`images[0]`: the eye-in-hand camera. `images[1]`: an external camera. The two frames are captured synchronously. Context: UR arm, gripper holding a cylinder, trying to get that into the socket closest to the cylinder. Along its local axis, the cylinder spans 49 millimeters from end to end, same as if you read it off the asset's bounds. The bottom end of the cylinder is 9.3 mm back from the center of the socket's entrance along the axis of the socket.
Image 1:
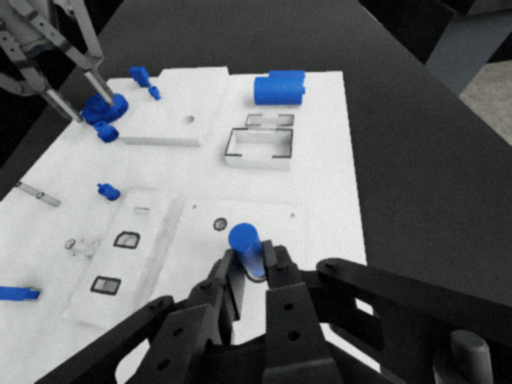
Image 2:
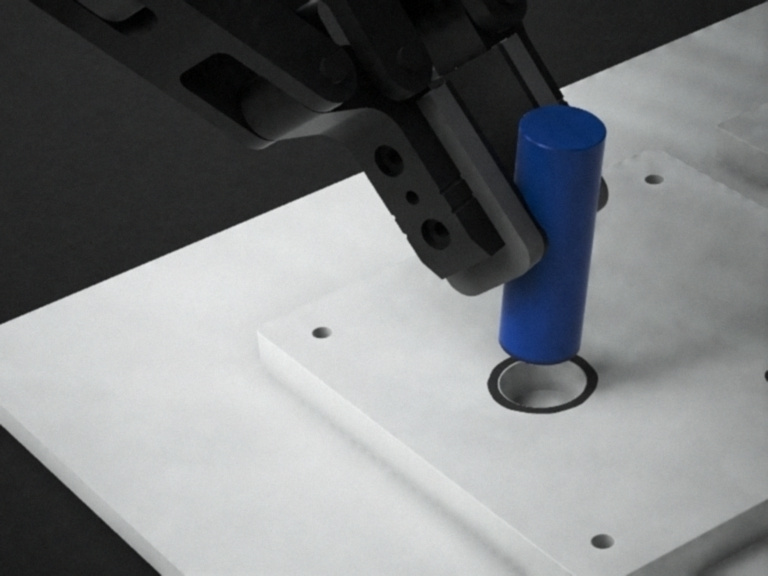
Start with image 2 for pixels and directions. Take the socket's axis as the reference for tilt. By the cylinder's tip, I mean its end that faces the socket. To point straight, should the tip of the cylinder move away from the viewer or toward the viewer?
toward
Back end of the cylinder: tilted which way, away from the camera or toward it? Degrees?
Toward the camera, 2.0°
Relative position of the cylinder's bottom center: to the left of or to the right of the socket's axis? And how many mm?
0.3 mm left
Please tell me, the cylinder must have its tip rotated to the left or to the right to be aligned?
To the right.
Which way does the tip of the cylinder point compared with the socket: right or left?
Left
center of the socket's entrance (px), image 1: (258, 267)
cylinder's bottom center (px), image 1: (257, 265)
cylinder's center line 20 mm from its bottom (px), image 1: (252, 255)
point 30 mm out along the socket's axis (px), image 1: (253, 258)
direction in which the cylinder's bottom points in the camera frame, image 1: [0.17, 0.60, 0.78]
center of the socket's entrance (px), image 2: (542, 381)
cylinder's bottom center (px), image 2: (539, 342)
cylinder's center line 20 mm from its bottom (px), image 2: (548, 257)
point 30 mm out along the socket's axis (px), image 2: (537, 252)
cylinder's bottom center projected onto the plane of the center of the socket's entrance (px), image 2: (540, 381)
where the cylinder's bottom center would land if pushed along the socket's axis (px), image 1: (258, 267)
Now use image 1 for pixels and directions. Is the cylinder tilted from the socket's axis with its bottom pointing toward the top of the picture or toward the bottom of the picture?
down
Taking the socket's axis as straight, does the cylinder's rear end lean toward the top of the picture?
yes
